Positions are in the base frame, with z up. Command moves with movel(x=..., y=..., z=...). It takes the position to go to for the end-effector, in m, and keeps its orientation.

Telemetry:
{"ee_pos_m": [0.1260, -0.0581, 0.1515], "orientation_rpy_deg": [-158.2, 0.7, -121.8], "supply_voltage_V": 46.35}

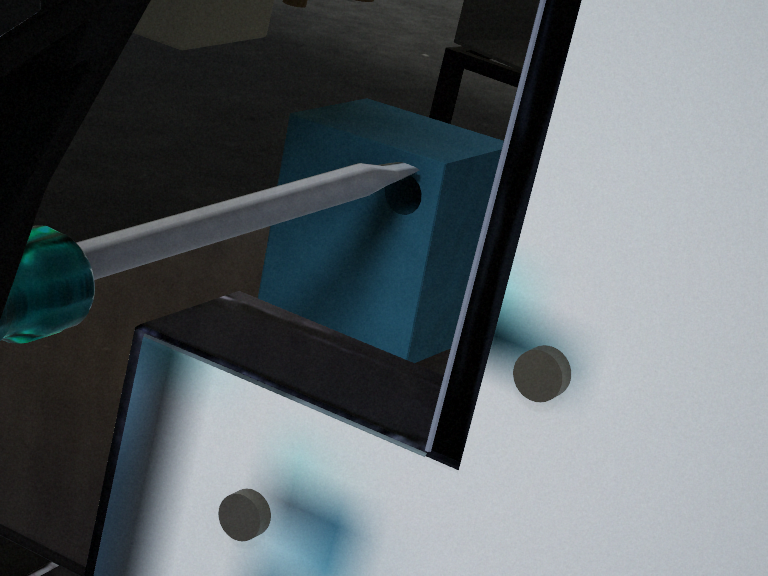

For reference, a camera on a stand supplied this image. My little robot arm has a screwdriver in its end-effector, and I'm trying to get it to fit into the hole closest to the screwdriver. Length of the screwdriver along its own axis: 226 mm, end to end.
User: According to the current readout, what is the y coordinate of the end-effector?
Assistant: -0.0581
